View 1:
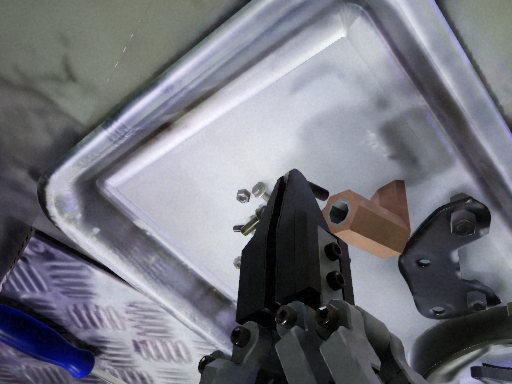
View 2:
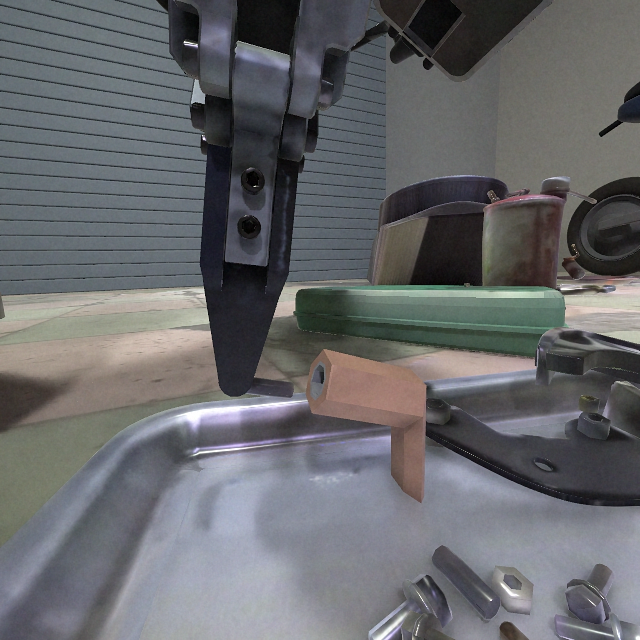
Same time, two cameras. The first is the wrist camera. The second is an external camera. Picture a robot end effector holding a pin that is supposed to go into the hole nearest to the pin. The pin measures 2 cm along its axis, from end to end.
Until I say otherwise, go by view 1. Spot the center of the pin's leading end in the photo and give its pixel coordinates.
(325, 195)
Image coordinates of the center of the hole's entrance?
(338, 212)
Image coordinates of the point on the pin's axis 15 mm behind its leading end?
(296, 182)
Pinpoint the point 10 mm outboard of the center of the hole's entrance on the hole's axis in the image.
(321, 203)
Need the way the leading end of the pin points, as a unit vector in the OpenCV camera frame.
[0.80, 0.35, 0.50]
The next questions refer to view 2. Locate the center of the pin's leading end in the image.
(291, 390)
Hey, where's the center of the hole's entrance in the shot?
(317, 380)
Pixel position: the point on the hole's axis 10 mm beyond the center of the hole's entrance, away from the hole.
(287, 374)
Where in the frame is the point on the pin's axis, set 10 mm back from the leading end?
(259, 386)
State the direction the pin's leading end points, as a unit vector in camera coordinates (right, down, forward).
[0.90, 0.20, 0.39]
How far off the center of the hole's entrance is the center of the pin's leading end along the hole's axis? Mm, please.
7.1 mm
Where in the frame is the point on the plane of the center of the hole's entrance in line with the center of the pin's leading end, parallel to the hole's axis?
(312, 394)
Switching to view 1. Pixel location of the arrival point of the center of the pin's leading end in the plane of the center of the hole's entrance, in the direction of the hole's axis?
(337, 201)
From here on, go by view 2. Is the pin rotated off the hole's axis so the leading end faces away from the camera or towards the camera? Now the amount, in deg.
away, 2°
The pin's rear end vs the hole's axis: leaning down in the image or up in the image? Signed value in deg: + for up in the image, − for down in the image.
-3
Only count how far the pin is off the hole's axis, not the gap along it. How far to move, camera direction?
1.7 mm toward the camera.
